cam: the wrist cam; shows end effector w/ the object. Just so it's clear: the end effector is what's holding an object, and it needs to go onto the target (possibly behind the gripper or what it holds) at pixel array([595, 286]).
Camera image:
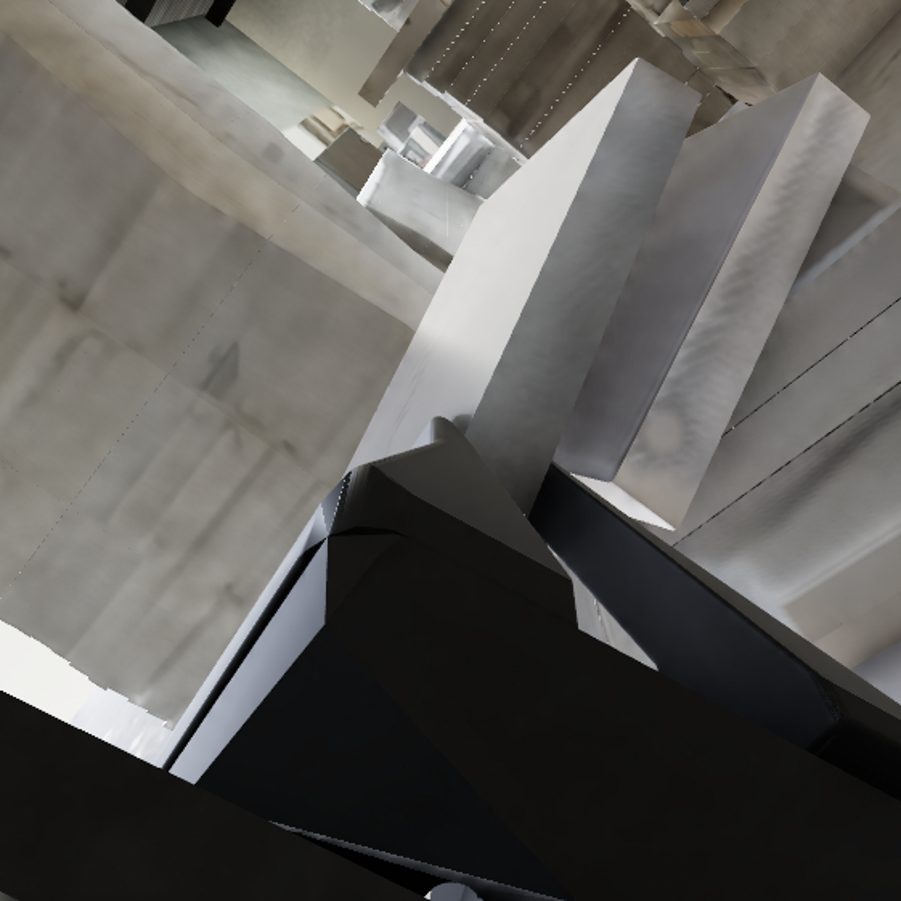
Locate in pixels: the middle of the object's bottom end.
(512,343)
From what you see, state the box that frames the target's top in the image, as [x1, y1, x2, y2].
[429, 65, 829, 482]
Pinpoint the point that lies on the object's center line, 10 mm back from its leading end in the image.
(476,323)
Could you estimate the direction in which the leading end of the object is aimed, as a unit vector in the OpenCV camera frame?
[0.86, 0.50, 0.10]
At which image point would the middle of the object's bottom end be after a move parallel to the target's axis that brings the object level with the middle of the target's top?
(548,370)
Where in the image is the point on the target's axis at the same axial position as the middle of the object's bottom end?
(561,259)
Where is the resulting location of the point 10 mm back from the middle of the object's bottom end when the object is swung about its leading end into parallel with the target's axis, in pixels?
(480,319)
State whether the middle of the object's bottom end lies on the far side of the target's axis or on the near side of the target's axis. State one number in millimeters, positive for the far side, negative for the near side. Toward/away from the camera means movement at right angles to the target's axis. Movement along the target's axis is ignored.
-10.9
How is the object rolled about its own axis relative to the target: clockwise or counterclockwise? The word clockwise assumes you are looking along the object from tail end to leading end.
counterclockwise
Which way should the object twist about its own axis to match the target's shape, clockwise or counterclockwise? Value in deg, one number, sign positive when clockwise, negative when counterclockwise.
+3
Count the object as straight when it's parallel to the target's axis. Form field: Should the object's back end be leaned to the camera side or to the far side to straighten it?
The back end should be leaned 2° to the camera side.
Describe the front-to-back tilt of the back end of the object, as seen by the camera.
Leaning away from the camera
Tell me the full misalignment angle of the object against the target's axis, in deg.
7
